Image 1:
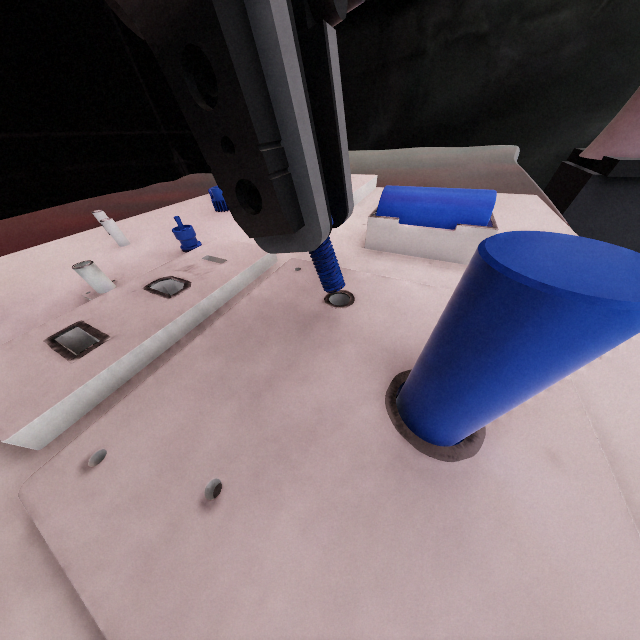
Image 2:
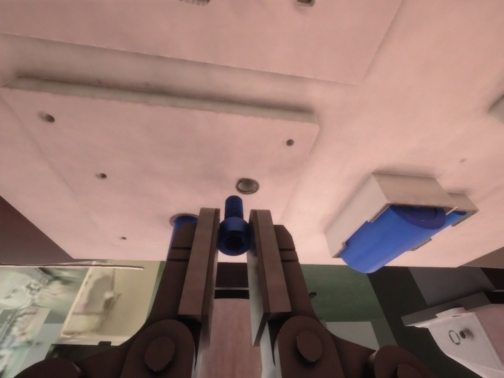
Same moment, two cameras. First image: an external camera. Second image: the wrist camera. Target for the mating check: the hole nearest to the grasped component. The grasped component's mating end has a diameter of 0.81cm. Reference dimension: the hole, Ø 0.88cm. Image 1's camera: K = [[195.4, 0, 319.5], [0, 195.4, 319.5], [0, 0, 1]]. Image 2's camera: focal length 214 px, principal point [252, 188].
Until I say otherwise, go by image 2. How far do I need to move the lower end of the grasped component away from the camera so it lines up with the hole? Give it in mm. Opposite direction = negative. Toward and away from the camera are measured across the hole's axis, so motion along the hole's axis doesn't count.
+0.3
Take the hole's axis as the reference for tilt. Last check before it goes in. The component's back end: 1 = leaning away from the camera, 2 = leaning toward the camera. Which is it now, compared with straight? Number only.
2
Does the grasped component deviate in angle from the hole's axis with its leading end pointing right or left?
left
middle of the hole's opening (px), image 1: [339, 298]
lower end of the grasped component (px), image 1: [334, 287]
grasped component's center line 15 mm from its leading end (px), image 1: [319, 247]
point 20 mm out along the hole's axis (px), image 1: [340, 253]
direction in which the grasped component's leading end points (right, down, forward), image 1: [0.35, 0.76, 0.55]
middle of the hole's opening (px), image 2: [246, 186]
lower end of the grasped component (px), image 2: [233, 202]
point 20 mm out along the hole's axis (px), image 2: [247, 220]
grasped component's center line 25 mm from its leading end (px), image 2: [233, 238]
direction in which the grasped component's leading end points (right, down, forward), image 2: [-0.08, -0.48, 0.87]
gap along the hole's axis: 10.1 mm
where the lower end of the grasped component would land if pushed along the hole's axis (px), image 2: [234, 186]
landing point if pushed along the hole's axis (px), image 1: [334, 308]
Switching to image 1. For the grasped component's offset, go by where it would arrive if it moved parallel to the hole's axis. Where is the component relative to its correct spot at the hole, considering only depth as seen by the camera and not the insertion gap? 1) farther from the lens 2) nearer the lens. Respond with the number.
2
